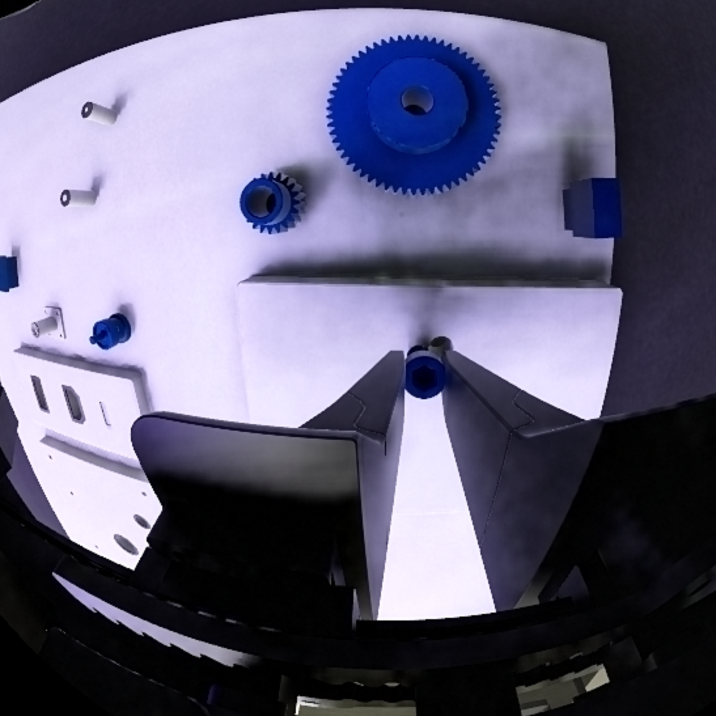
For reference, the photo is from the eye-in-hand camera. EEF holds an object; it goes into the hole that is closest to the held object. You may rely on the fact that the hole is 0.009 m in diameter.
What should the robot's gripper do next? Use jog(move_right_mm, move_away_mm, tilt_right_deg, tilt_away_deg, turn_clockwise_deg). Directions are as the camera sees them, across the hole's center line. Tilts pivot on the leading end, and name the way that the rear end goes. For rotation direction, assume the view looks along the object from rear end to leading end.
jog(8.6, 0.4, -1, 9, 0)
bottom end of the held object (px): (418, 356)
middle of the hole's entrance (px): (441, 348)
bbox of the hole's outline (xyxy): [428, 336, 453, 359]
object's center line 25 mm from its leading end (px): (423, 374)
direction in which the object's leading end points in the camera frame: [-0.01, 0.00, 1.00]
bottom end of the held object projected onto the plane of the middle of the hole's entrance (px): (418, 354)
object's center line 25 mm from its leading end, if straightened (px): (425, 387)
